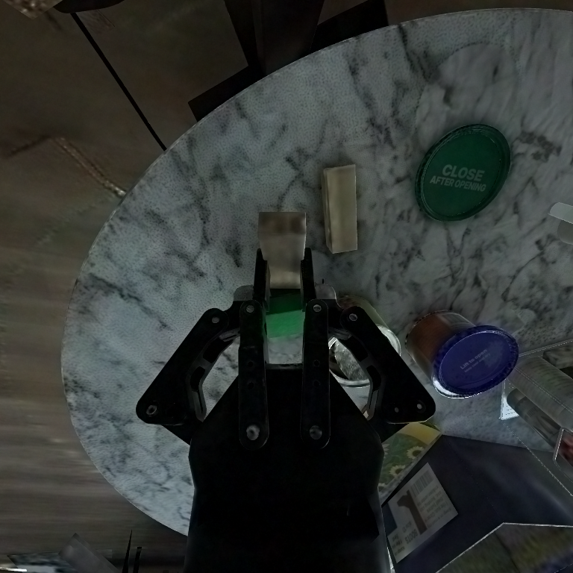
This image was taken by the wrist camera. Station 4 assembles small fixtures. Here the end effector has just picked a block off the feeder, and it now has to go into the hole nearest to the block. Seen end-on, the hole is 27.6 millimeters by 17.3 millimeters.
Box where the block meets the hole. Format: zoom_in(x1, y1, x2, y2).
zoom_in(230, 170, 400, 340)
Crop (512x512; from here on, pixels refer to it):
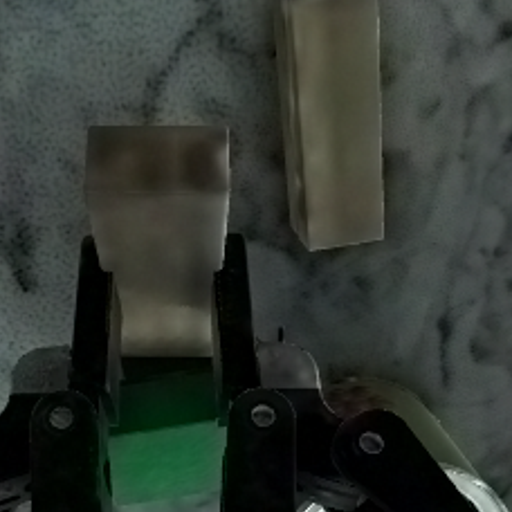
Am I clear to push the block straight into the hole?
Not yet. Tilt the block's back end 3° left and 9° away from the camera, pivoting on its leading end. Twist it 8° counterclockwise, as seen from its back end. Move the block 2.4 mm left and 2.6 mm toward the camera. Then slide it straight in.
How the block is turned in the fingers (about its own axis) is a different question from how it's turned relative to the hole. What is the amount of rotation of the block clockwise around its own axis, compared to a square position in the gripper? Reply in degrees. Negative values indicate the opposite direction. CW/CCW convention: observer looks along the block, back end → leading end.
1
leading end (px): (167, 332)
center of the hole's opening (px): (161, 345)
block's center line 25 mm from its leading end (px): (165, 290)
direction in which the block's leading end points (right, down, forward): [0.02, 0.38, 0.93]
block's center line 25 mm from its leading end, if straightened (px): (157, 278)
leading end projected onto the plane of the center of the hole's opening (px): (168, 335)
